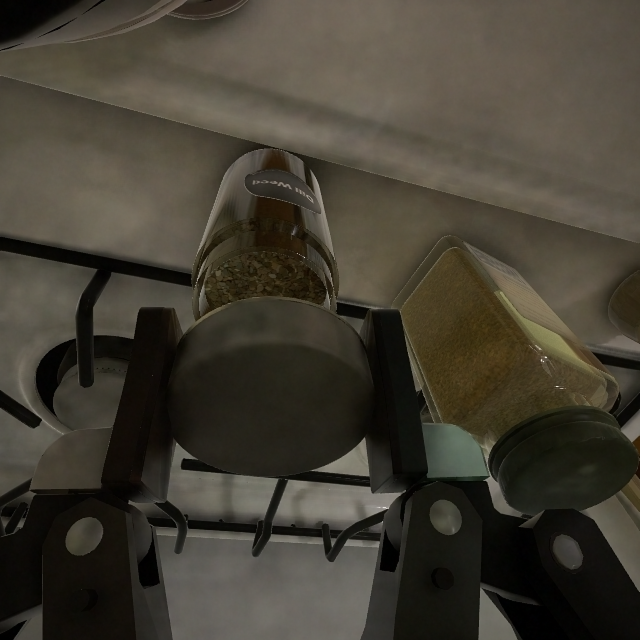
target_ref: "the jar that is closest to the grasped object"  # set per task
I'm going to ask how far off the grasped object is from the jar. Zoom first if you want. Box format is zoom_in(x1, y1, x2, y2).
zoom_in(80, 170, 440, 530)
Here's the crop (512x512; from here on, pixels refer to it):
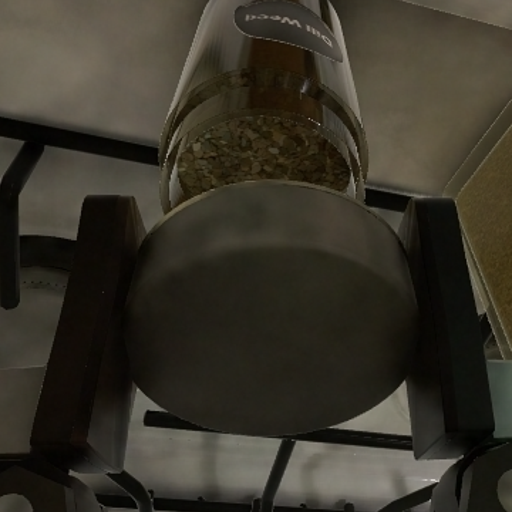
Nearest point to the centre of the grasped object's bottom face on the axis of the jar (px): (260,278)

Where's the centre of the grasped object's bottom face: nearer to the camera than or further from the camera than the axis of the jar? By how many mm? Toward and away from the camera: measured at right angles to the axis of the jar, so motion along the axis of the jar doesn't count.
Further, 2 mm

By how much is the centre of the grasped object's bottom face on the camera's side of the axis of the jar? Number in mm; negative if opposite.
-2
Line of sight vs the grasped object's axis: 46°
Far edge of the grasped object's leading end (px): (270,374)
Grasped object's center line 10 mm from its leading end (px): (274,336)

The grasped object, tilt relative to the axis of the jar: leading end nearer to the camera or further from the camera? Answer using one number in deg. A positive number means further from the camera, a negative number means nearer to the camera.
-3
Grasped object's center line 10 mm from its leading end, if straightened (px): (273,334)
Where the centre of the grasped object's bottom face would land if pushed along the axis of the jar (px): (276,211)

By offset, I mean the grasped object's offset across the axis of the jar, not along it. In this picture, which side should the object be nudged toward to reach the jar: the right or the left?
It should be nudged toward the left.

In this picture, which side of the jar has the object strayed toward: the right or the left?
It has strayed toward the right.
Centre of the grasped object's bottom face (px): (274,289)
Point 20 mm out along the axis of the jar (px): (260,269)
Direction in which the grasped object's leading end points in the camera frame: [-0.08, -0.62, 0.78]

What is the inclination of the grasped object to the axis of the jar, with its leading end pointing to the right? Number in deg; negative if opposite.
-1
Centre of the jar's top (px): (263,200)
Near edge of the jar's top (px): (266,107)
